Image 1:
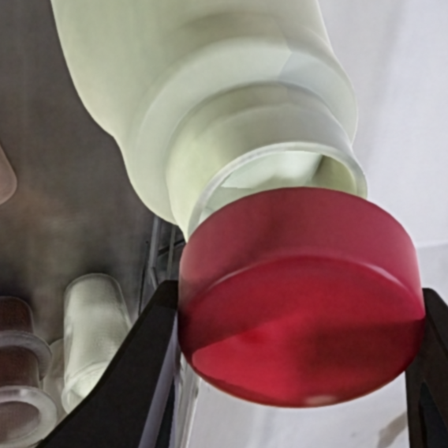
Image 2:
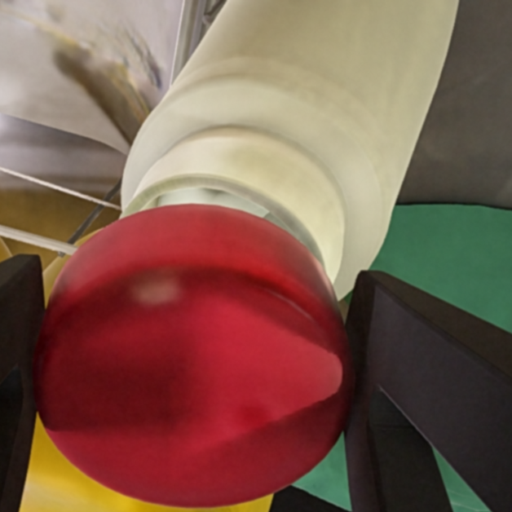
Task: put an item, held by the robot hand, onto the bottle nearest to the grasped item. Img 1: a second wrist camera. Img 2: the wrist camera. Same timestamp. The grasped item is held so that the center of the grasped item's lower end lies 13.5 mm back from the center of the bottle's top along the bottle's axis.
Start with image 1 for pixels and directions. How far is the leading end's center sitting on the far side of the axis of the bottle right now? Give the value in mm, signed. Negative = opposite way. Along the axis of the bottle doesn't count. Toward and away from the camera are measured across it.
-0.5
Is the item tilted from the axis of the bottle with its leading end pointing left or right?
right
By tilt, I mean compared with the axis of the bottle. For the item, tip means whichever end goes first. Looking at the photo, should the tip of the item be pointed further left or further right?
It should be pointed further left.
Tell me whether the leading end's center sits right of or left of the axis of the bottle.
left
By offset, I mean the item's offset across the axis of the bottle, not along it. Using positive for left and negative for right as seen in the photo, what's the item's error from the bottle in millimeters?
+0.7 mm
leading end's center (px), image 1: [298, 272]
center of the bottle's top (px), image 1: [279, 218]
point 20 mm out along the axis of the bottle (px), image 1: [316, 301]
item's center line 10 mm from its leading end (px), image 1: [300, 321]
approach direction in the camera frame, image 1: [-0.30, -0.61, 0.73]
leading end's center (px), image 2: [189, 335]
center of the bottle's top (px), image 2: [210, 279]
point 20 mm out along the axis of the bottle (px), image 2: [168, 362]
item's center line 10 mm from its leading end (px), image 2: [189, 383]
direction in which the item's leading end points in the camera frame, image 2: [0.10, -0.55, 0.83]
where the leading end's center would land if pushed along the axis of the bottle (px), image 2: [216, 281]
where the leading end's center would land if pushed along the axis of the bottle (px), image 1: [275, 218]
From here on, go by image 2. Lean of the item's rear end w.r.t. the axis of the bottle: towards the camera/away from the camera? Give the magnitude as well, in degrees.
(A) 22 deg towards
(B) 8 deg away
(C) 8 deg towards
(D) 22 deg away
C
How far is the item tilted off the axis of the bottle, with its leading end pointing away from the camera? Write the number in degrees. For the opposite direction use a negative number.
+8
